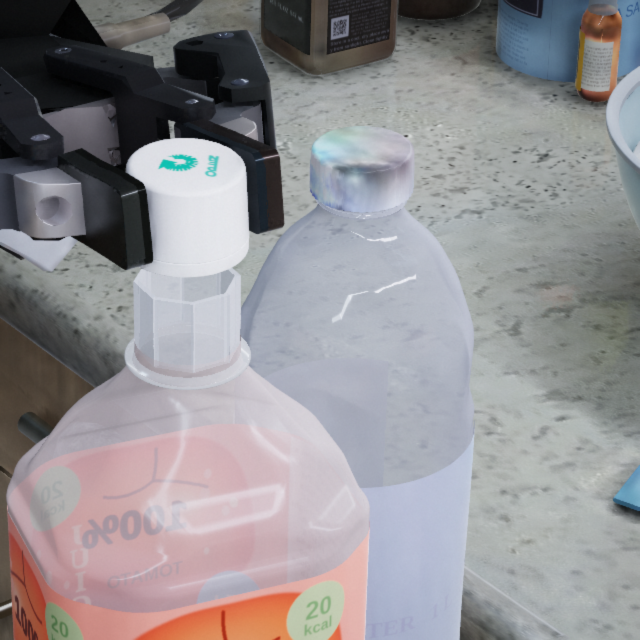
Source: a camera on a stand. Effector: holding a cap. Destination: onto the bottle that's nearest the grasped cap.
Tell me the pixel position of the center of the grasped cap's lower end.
[184, 244]
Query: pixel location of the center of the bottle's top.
[187, 278]
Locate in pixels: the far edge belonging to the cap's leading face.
[184, 212]
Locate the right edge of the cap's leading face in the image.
[249, 245]
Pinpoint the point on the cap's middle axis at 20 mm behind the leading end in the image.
[185, 175]
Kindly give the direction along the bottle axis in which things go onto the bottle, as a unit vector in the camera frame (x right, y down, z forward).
[-0.02, 0.86, 0.50]
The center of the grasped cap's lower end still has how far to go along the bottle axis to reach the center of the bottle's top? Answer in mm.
8.7 mm
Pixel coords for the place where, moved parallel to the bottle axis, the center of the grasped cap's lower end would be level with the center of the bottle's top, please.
[184, 274]
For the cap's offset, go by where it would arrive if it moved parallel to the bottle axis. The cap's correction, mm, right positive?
0.6 mm
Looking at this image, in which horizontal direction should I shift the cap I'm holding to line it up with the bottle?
To the right.
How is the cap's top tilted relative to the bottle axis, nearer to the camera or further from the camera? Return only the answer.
nearer
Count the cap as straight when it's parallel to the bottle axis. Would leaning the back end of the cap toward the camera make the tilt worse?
Yes
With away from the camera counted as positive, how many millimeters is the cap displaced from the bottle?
1.8 mm
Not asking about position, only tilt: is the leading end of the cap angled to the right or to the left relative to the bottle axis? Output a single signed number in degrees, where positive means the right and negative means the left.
-1
